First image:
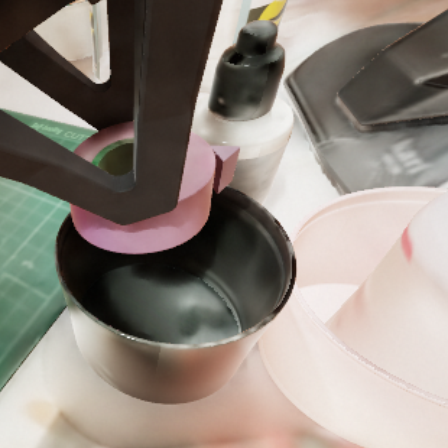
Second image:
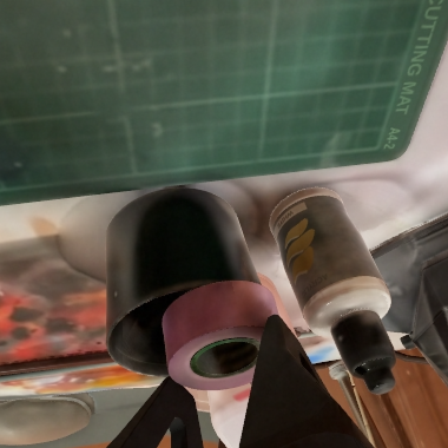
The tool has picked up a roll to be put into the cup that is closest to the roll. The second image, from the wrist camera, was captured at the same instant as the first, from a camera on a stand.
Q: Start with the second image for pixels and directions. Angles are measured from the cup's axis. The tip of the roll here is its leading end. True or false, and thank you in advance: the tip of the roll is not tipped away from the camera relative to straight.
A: False
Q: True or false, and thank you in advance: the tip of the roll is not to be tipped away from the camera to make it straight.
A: True
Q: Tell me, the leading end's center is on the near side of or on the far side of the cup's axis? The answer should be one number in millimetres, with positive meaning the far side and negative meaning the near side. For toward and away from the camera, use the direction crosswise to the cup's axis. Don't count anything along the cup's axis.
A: -13.0
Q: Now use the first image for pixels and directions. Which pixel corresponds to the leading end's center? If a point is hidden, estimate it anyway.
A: [135, 204]
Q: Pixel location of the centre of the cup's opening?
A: [162, 246]
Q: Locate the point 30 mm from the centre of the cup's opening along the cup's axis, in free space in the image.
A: [171, 172]
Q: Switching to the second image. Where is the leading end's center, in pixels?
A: [219, 315]
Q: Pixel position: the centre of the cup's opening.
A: [191, 336]
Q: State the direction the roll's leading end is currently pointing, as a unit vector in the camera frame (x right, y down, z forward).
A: [-0.17, -0.71, 0.68]
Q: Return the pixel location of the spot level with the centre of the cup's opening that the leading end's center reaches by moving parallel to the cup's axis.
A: [218, 312]
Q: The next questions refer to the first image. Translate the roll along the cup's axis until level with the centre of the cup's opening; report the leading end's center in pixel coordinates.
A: [135, 207]
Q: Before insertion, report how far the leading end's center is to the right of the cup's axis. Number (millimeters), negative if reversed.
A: -8.7
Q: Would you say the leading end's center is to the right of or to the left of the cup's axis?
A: left
